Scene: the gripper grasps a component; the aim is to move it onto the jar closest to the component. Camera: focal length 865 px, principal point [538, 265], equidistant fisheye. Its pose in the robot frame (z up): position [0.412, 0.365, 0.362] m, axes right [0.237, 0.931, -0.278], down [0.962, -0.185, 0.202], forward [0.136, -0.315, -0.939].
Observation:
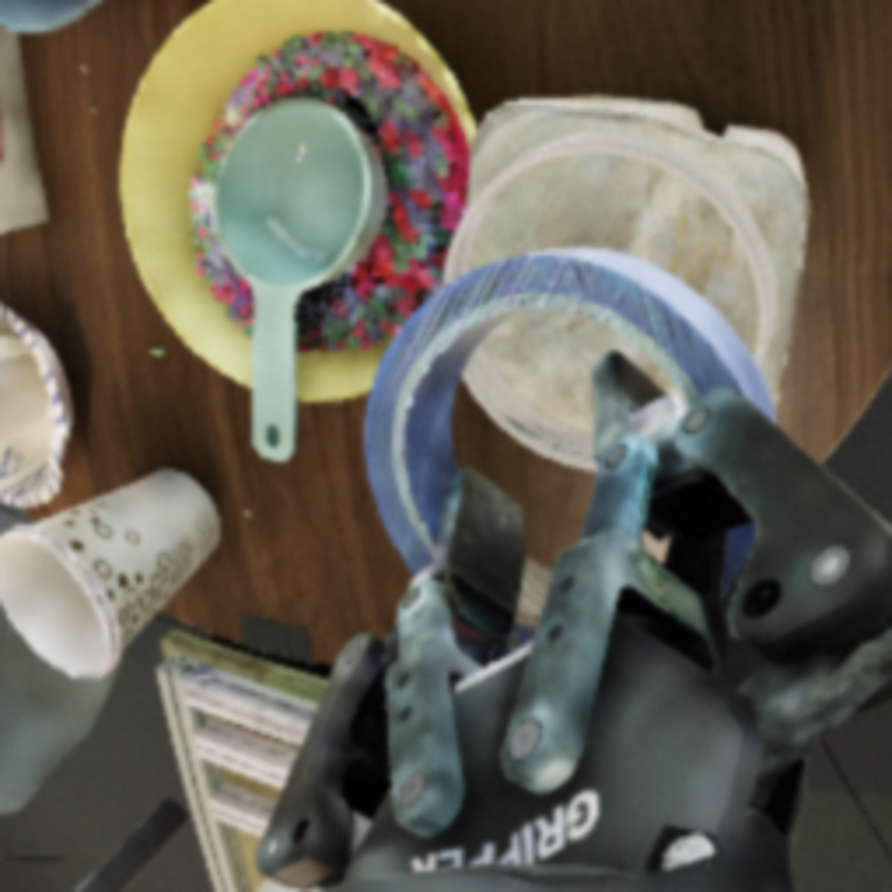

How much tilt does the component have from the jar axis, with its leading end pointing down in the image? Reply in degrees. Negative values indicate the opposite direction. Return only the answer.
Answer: 6
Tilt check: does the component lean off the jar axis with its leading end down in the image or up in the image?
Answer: Down
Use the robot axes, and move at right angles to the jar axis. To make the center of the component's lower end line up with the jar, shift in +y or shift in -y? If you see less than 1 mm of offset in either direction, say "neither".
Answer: +y
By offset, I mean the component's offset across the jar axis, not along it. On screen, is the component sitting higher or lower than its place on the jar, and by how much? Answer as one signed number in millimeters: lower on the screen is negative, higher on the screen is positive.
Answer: -29.7 mm
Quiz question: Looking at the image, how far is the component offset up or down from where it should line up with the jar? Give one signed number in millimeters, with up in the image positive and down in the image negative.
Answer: -29.7 mm
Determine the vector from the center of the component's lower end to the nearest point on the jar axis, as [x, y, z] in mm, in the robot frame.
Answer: [-28.7, 7.8, 0.0]
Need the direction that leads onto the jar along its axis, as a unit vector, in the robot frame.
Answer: [0.00, 0.00, -1.00]
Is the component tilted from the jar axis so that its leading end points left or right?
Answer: Right
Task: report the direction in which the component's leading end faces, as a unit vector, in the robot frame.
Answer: [0.13, 0.07, -0.99]
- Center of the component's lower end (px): [582, 442]
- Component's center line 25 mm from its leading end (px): [546, 471]
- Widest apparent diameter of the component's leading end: 377 px
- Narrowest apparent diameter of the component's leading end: 344 px
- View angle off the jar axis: 19°
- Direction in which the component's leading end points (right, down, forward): [0.37, -0.08, 0.92]
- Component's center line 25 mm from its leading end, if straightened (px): [557, 484]
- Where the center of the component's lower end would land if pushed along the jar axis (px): [594, 423]
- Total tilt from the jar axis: 9°
